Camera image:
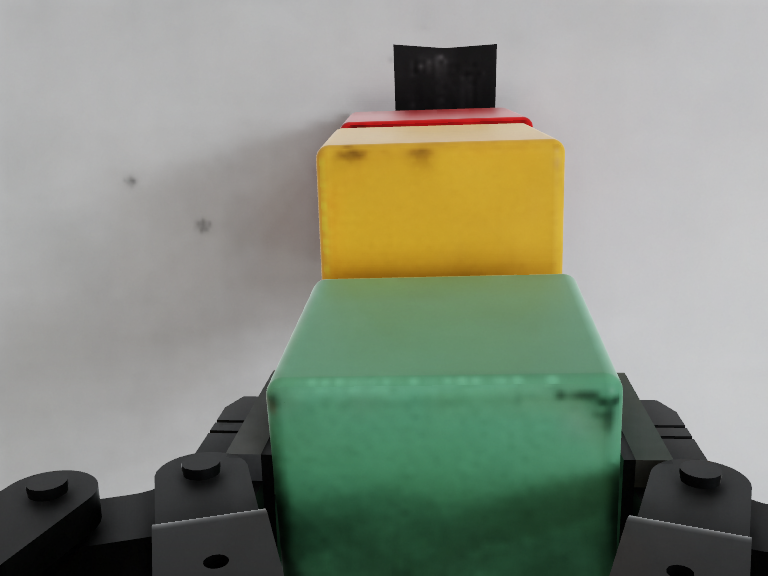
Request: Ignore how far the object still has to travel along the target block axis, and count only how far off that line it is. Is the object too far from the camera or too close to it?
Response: Too far from the camera, by 22.1 mm.
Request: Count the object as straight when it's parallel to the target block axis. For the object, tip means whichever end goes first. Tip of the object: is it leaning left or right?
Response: Right.
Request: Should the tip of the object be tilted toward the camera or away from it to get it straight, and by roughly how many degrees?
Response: Away from the camera, 3°
